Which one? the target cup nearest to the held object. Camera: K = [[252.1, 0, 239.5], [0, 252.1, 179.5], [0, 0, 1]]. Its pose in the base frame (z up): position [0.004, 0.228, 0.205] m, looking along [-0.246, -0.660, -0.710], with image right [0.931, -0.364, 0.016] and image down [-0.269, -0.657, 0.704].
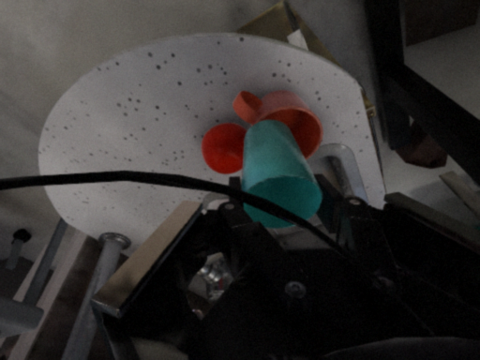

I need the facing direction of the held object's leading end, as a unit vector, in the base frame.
[-0.02, 0.01, -1.00]

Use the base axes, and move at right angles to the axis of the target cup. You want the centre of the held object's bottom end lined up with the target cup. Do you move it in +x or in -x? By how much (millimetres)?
12.6 mm +x

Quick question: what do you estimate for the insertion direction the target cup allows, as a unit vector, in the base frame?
[0.00, 0.00, -1.00]

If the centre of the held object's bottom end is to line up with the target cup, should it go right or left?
right

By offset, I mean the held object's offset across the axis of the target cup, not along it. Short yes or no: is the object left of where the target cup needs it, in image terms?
Yes

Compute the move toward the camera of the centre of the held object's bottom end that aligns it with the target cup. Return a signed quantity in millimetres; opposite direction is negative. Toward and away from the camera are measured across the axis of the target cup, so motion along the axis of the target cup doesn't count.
-6.4

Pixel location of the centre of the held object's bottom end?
(267, 139)

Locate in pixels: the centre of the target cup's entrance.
(285, 140)

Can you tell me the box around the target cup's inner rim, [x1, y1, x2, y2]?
[251, 109, 320, 165]

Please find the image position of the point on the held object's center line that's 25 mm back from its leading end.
(272, 160)

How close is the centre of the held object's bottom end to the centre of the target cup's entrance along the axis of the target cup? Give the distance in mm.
3.0 mm

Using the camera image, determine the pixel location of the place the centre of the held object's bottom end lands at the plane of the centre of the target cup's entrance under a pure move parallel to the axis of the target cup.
(267, 137)

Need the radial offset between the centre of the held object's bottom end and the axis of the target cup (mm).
14.8
